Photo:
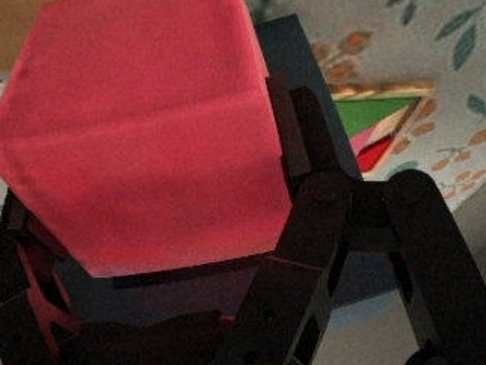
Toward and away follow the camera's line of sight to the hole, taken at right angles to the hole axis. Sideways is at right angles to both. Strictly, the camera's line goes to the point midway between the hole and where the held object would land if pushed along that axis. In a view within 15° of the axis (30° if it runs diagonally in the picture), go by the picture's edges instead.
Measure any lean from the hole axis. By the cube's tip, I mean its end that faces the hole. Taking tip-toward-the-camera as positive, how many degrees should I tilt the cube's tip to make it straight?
-9 degrees
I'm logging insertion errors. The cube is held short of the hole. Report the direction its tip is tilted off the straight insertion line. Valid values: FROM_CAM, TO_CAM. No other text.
TO_CAM
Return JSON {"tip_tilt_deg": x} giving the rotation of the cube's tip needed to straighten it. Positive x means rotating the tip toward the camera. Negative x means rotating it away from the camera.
{"tip_tilt_deg": -9}
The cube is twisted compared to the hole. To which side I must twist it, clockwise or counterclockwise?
Counterclockwise
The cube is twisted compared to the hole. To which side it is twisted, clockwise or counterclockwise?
Clockwise
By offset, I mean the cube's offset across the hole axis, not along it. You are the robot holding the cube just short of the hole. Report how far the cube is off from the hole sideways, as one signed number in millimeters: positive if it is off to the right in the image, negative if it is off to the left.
+4.0 mm
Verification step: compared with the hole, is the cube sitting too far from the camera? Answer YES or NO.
NO
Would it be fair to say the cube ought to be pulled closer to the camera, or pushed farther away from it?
pushed
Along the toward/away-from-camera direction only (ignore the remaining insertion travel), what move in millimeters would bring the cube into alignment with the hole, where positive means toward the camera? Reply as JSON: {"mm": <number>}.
{"mm": -10.6}
